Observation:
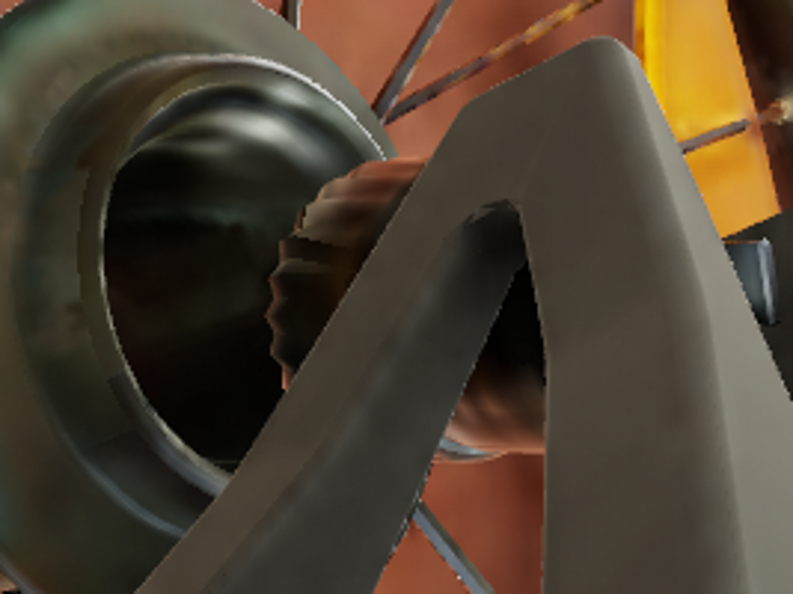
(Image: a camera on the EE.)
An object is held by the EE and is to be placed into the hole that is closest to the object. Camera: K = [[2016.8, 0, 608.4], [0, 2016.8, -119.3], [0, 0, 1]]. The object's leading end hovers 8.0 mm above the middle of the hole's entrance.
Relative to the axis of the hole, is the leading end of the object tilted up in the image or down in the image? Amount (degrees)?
up, 9°
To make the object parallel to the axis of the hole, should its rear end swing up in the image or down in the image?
up
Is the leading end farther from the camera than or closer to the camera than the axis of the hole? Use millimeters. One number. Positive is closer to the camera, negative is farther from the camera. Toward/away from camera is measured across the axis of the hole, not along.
-1.7
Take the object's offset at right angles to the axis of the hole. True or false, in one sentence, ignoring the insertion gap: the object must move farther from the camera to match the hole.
False, it must not move farther from the camera.
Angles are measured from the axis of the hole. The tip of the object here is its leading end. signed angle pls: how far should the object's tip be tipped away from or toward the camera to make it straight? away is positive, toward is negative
-9°
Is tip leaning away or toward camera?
away
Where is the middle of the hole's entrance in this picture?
(275, 274)
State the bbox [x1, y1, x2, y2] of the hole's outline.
[108, 77, 420, 486]
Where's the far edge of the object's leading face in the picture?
(476, 277)
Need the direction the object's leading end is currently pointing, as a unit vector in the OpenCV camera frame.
[-0.71, 0.16, 0.69]
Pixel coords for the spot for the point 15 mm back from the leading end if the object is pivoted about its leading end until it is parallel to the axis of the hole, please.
(509, 267)
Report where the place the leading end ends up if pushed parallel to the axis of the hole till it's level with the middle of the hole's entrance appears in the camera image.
(306, 329)
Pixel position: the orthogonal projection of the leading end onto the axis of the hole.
(341, 252)
